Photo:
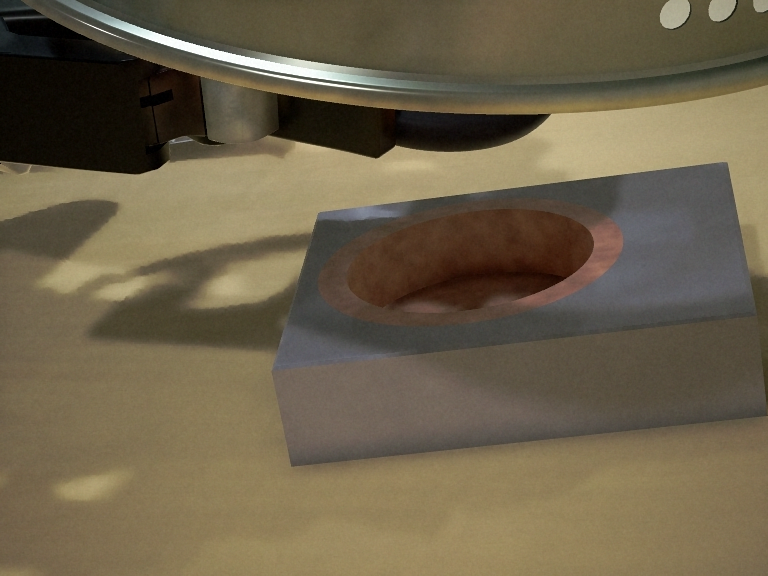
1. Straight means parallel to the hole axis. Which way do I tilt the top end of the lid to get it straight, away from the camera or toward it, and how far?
Away from the camera, 8 degrees
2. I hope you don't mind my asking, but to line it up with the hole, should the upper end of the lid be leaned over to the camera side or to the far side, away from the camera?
Far side
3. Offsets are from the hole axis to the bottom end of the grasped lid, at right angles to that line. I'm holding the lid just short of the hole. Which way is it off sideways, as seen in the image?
Left.
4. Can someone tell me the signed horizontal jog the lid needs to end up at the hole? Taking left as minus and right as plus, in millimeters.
+1.3 mm
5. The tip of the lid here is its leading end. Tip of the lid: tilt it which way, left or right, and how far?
11° to the right
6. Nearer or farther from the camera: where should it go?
nearer
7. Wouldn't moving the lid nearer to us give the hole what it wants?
Yes
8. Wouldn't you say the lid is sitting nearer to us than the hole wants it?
No
